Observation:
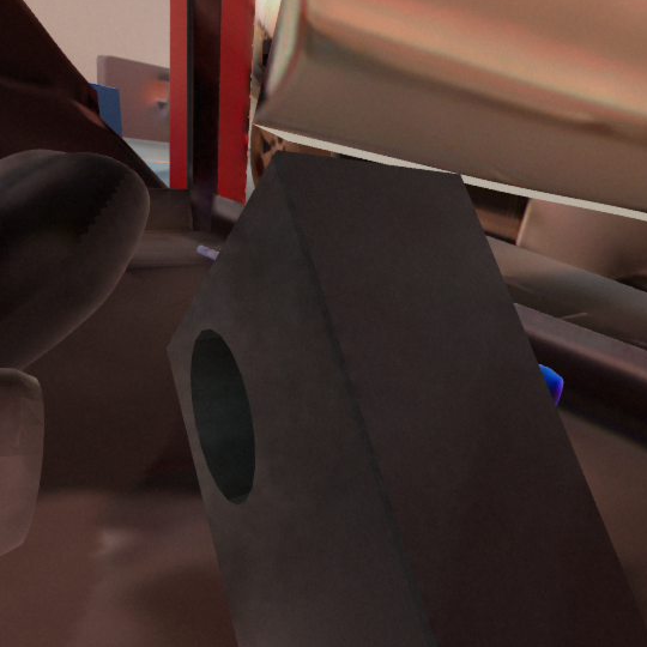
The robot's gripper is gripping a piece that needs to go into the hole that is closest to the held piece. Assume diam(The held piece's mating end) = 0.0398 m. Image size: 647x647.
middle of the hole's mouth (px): x=219, y=416
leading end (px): x=24, y=459
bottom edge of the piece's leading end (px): x=16, y=550
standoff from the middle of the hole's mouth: 33.6 mm
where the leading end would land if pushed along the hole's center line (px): x=191, y=421

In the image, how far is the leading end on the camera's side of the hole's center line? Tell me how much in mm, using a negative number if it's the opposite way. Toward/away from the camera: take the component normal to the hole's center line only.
-23.6

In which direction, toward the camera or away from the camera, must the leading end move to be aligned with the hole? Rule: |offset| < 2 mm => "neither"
toward

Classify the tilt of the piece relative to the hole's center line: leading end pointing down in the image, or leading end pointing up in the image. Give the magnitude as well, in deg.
down, 11°

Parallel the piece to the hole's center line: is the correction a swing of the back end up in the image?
no

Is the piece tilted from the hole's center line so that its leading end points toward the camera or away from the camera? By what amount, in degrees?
away, 7°

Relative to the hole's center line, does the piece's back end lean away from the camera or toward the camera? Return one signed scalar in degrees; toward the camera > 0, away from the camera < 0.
+7
